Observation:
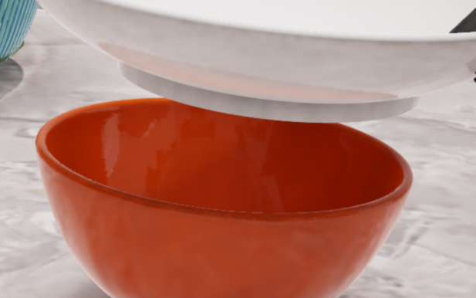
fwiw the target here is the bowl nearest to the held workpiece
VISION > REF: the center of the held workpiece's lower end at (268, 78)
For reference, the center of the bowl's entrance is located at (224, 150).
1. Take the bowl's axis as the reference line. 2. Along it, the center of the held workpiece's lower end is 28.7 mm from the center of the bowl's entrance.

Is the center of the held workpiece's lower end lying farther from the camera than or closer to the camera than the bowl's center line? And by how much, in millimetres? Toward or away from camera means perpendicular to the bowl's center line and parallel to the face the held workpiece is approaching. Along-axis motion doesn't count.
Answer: closer, 18.9 mm
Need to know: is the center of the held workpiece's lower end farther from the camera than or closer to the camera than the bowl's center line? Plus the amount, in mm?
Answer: closer, 18.9 mm
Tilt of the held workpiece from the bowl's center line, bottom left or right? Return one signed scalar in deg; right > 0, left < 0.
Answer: 0
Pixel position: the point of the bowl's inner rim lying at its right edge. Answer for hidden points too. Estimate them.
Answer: (404, 169)
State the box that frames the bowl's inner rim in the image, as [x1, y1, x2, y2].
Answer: [46, 99, 404, 211]
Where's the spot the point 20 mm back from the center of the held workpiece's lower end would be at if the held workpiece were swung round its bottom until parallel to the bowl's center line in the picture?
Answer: (276, 9)
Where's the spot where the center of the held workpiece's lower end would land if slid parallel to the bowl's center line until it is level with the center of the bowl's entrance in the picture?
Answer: (258, 172)
